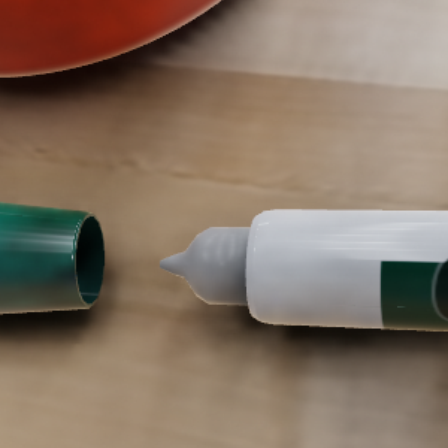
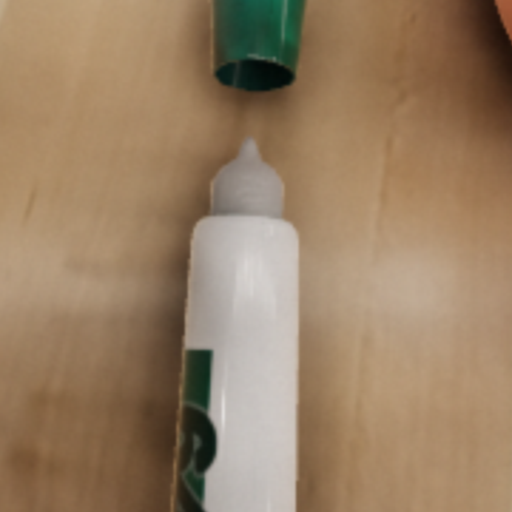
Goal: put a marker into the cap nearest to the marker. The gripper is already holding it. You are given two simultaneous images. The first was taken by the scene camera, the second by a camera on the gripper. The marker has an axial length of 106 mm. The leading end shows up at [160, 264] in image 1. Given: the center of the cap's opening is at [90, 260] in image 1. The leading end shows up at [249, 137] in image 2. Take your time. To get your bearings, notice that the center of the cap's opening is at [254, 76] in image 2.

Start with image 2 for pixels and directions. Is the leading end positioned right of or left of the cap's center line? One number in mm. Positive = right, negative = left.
0

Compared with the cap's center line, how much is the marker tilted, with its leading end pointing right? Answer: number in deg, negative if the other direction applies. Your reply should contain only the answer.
0

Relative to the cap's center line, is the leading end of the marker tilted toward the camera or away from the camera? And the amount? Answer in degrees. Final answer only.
0 deg
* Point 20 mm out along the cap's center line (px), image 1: [213, 263]
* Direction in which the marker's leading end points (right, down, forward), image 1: [-0.96, -0.03, 0.29]
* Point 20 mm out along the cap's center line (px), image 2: [249, 185]
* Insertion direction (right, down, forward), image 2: [0.05, -0.93, 0.37]
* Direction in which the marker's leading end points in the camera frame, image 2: [0.05, -0.93, 0.36]
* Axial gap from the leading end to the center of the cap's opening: 12 mm
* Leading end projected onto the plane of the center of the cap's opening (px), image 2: [252, 75]
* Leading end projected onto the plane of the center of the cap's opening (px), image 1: [89, 262]
